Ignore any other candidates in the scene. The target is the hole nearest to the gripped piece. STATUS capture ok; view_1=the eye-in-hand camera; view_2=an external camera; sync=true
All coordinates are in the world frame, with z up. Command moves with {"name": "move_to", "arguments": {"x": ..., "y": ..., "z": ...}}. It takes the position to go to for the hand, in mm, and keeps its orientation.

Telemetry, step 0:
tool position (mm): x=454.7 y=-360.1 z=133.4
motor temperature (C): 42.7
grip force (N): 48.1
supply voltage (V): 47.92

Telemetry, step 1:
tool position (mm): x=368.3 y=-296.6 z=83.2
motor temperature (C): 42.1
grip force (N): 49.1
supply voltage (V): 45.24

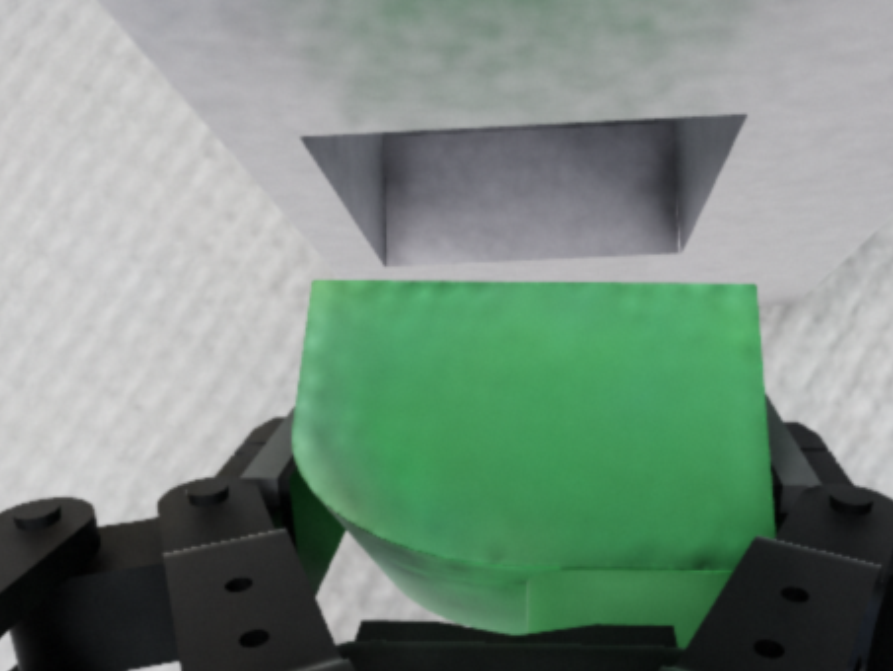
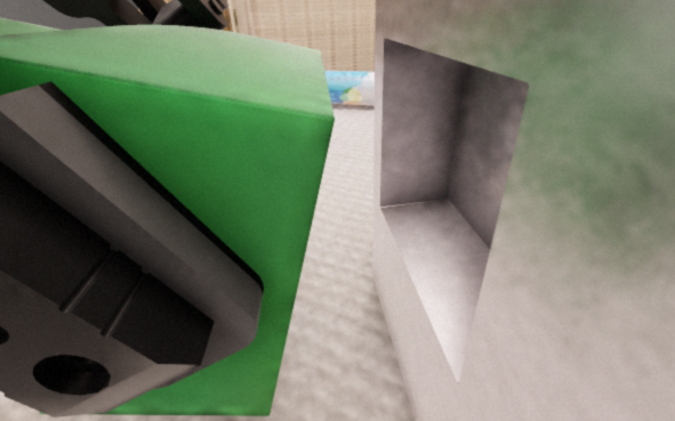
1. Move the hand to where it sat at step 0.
{"name": "move_to", "arguments": {"x": 454.7, "y": -360.1, "z": 133.4}}
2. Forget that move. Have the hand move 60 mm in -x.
{"name": "move_to", "arguments": {"x": 308.3, "y": -296.6, "z": 83.2}}
